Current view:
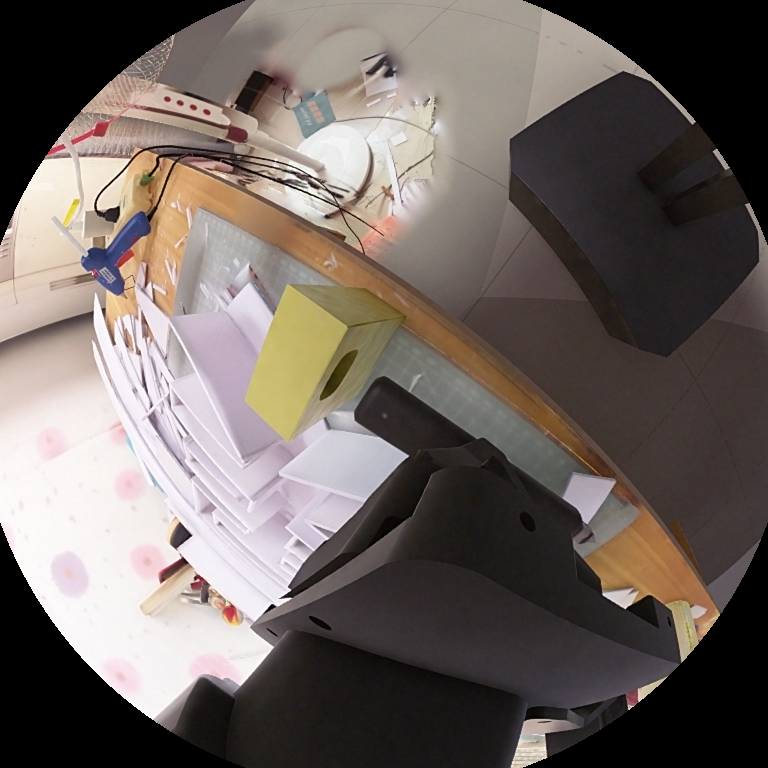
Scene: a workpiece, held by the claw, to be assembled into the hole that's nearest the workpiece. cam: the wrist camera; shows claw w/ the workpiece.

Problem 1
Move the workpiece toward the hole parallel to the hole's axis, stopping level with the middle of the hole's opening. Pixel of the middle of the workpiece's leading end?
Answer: [341, 377]
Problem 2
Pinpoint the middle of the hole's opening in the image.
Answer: [338, 375]
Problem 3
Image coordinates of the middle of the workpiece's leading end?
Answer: [364, 395]
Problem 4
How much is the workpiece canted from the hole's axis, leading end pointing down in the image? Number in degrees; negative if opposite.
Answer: 4
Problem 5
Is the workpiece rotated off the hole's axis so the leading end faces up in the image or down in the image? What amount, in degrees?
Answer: Down, 4°
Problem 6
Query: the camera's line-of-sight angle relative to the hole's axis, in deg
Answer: 74°
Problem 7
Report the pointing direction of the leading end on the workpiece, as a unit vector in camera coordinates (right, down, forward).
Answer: [-0.83, -0.56, 0.00]
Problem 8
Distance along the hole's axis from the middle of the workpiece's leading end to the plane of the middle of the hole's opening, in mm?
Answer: 13.2 mm
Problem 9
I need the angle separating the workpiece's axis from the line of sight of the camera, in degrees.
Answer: 88°
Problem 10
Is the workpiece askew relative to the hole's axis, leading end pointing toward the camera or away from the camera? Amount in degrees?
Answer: Toward, 8°
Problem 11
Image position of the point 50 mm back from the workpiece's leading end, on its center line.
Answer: [456, 455]
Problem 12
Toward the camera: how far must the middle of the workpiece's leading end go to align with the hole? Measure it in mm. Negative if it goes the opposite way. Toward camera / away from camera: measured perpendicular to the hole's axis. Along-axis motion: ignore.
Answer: 5.3
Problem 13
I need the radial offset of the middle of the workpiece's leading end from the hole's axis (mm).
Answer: 5.3 mm
